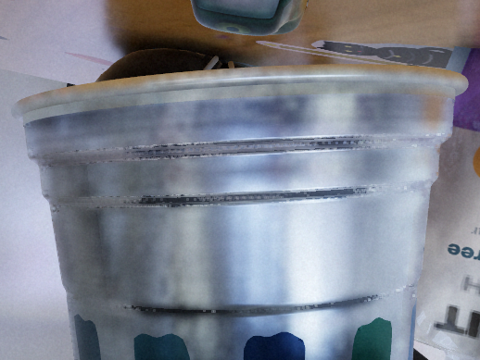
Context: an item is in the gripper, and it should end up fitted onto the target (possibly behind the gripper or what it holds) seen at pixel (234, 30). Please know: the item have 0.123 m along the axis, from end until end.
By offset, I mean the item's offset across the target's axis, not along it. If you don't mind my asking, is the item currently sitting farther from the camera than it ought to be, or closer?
farther
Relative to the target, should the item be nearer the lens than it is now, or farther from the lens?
Nearer
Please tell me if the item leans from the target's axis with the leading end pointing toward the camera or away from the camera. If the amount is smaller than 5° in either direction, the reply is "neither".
neither
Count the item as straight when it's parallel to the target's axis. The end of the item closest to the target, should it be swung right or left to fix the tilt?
It should be swung right.
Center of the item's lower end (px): (230, 98)
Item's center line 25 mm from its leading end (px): (233, 210)
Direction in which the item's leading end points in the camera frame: [-0.05, -0.99, -0.15]
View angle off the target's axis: 79°
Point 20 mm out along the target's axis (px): (215, 123)
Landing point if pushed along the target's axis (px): (243, 33)
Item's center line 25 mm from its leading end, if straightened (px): (208, 208)
